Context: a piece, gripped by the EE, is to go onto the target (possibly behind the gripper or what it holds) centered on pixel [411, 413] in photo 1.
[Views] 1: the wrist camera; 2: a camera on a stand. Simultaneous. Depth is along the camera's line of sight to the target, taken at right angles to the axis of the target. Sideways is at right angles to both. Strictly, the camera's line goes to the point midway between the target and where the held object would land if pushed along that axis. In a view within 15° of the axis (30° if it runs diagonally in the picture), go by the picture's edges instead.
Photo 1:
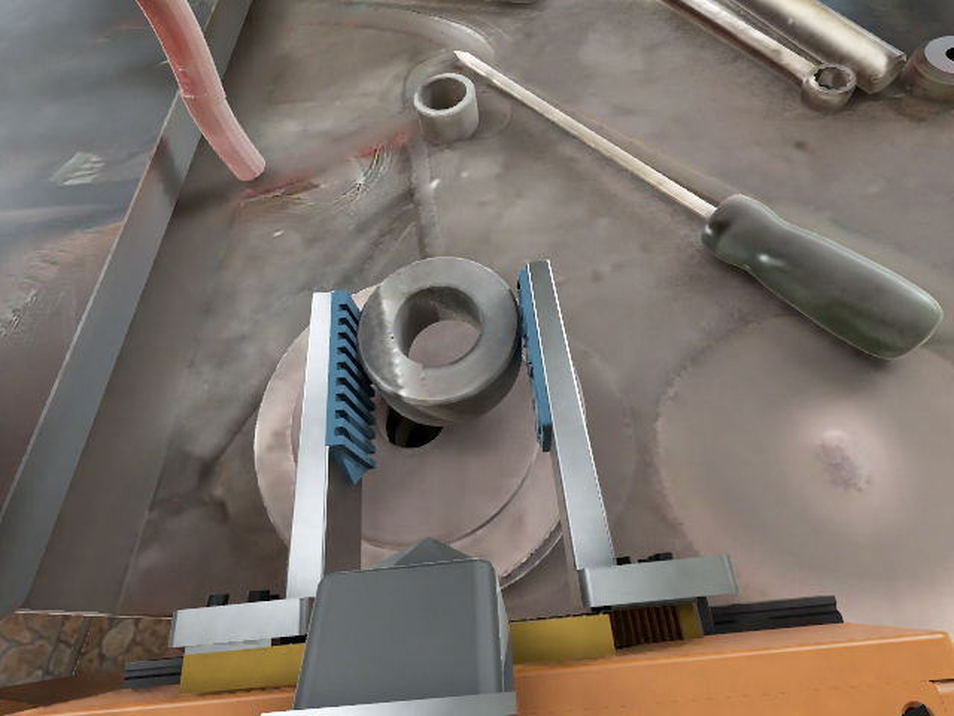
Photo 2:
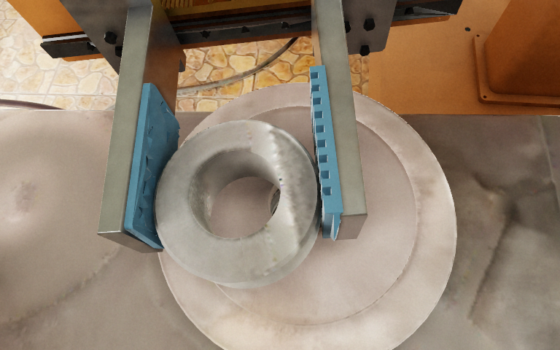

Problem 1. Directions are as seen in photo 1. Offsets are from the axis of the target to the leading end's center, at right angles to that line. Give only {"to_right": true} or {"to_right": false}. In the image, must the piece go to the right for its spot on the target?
{"to_right": false}

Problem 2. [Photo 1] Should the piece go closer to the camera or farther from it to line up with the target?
Closer
